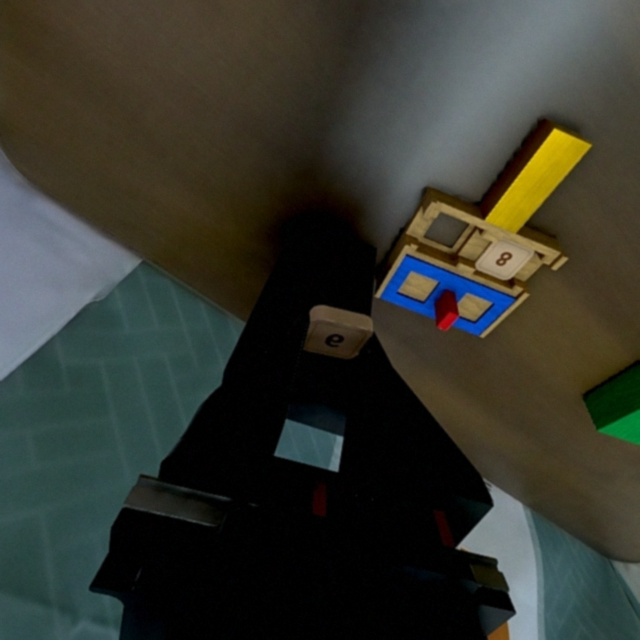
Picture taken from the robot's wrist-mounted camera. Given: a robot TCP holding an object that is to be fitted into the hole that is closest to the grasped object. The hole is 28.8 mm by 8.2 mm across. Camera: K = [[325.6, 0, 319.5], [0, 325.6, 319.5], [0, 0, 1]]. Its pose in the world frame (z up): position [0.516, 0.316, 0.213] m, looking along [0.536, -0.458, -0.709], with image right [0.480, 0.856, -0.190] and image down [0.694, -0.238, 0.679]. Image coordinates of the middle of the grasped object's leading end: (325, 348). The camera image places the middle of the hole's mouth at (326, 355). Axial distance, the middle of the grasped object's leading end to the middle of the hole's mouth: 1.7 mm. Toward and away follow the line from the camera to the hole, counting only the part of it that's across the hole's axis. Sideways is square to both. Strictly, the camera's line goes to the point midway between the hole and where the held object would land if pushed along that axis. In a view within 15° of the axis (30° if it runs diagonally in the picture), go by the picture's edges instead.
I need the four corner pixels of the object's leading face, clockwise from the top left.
(302, 336), (349, 347), (349, 360), (300, 350)
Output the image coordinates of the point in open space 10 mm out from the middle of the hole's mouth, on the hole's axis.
(333, 342)
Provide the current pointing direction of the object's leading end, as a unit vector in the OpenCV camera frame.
[-0.28, 0.54, 0.79]
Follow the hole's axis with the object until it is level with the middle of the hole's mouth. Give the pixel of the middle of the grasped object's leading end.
(324, 350)
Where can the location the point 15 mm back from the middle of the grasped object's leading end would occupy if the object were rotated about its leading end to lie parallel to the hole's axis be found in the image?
(336, 329)
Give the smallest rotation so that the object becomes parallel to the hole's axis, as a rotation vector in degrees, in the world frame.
[-6, -5, 1]
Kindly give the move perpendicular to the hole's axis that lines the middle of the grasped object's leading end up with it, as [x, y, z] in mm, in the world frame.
[1.1, 1.0, 2.3]
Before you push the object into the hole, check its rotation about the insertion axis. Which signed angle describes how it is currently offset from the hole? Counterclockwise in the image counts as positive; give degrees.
+8°
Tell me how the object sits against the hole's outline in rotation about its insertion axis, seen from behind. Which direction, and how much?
Counterclockwise, 8 degrees
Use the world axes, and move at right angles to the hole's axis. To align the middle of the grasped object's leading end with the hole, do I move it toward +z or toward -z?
+z
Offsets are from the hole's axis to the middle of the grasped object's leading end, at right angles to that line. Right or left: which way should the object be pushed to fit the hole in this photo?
It should be pushed to the right.
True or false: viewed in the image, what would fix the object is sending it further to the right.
True
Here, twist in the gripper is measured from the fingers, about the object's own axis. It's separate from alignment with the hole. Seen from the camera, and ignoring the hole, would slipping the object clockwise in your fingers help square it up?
Yes
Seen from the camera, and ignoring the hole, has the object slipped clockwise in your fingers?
No
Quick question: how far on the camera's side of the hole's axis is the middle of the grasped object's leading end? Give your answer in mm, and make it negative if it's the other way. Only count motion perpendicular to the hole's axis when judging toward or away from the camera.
-2
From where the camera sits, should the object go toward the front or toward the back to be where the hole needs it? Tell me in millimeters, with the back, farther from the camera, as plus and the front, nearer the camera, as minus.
-2 mm
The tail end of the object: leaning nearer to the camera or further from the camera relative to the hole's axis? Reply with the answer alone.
Nearer
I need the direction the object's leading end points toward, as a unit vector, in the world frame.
[0.67, -0.73, -0.14]
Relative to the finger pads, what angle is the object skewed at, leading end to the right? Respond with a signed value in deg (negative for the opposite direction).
0
